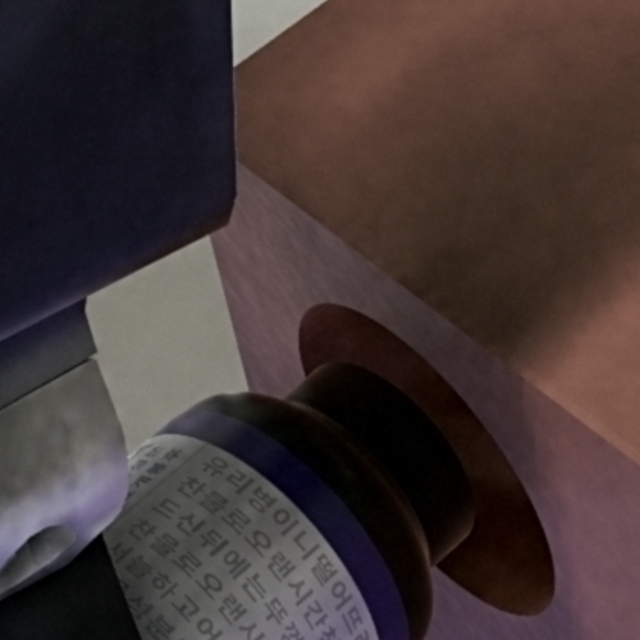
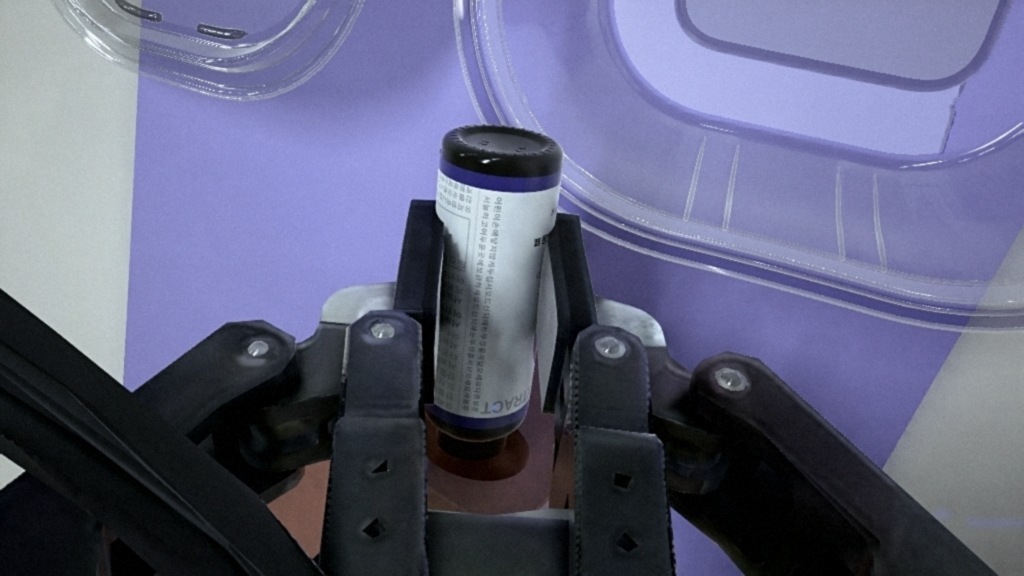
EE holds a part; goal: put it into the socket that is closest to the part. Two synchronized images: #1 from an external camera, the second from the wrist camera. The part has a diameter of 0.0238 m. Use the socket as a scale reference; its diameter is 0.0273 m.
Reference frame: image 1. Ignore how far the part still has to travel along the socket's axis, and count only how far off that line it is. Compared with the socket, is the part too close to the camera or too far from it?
Too close

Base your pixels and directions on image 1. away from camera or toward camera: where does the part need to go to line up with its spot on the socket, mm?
away from camera, 1.7 mm

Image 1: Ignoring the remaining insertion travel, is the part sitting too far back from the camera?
No.

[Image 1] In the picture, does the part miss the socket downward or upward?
It misses upward in the picture.

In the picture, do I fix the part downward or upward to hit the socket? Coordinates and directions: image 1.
Fix it downward in the picture.

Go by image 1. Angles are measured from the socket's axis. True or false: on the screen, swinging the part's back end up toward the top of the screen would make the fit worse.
False

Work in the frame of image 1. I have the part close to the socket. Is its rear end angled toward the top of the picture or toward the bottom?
Bottom

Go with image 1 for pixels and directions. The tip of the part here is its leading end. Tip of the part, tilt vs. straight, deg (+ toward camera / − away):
-8°

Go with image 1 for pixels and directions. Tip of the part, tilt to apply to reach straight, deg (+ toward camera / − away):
8°
